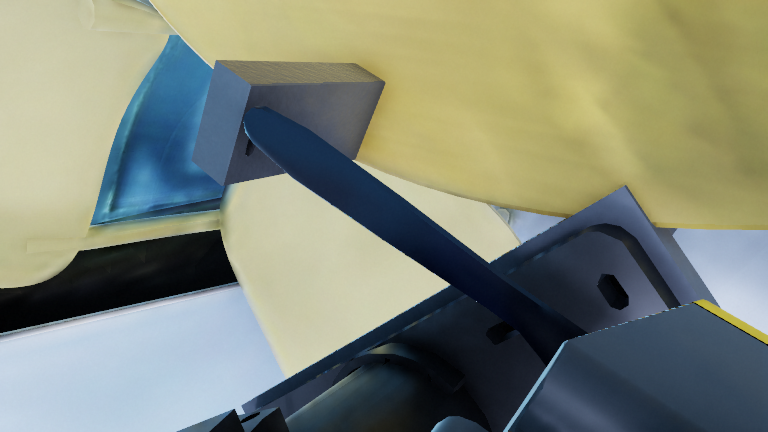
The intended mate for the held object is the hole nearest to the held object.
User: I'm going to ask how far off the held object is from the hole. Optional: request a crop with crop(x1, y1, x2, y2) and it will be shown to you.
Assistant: crop(180, 30, 390, 240)
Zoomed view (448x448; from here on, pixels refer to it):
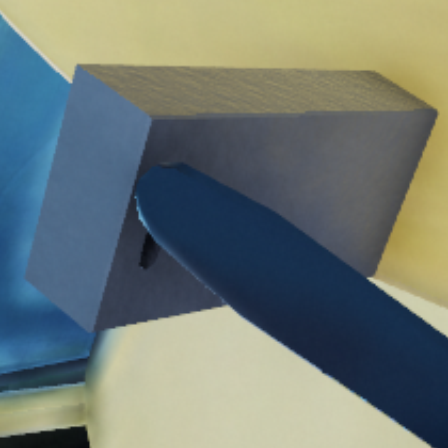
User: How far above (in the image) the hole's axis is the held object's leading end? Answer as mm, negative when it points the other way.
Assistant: 3.4
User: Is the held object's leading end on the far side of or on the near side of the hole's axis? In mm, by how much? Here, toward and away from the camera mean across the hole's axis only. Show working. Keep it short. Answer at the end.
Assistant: Leading end at (145, 184), hole at (157, 227)
Gap along the axis ≈ 2.3 mm
Pushed straight in, it lands at (133, 175)
Its miss has a component of 51.2 px to the near side
Scale that way ≈ 5.14 px/mm
Offset = 51.2 / 5.14 = 10.0 mm
Answer: near side, 10.0 mm
